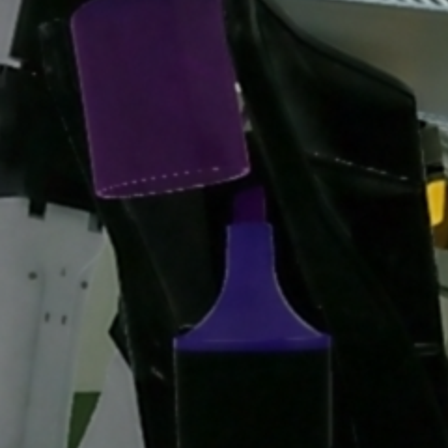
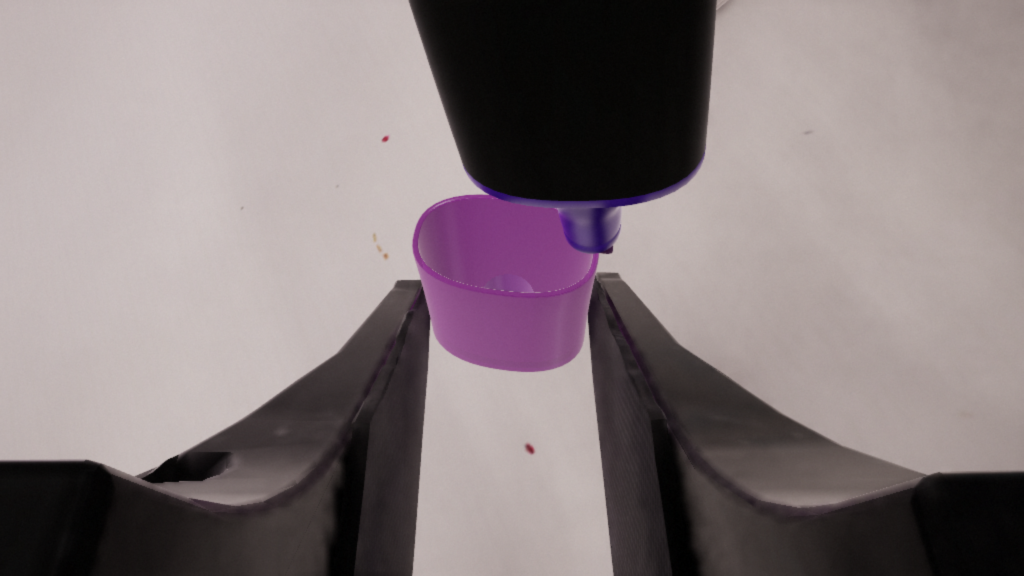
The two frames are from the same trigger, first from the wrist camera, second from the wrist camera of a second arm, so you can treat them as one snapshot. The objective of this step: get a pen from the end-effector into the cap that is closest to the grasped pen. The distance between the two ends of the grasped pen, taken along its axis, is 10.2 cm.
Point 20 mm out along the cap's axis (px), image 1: (190, 298)
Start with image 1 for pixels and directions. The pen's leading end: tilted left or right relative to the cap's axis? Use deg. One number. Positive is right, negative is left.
7.1
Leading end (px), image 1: (249, 185)
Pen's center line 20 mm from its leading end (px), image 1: (251, 302)
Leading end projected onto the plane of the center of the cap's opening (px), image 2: (595, 259)
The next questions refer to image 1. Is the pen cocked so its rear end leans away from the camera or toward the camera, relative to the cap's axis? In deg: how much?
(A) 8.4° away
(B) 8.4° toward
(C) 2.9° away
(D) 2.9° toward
C
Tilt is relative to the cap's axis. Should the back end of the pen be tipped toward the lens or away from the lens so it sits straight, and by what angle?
Toward the lens, 2.9°
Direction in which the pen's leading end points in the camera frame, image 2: [0.15, 0.43, 0.89]
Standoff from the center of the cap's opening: 2.5 mm
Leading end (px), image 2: (596, 250)
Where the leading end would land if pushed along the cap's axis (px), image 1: (247, 170)
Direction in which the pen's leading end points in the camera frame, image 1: [-0.02, -0.99, -0.12]
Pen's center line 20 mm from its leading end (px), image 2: (586, 173)
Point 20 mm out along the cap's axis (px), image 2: (502, 164)
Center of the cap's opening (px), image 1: (172, 183)
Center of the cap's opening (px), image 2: (505, 243)
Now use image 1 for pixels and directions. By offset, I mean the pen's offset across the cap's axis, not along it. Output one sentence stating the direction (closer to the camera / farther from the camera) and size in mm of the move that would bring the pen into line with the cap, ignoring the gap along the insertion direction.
Move it 0.9 mm farther from the camera.
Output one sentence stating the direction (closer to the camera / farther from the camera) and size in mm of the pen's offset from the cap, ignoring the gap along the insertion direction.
The pen is 0.9 mm closer to the camera.
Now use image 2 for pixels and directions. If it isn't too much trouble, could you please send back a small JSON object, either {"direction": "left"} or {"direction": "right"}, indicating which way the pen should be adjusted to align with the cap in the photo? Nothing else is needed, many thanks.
{"direction": "left"}
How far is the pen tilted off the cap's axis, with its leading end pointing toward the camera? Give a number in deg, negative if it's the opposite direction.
-1.4
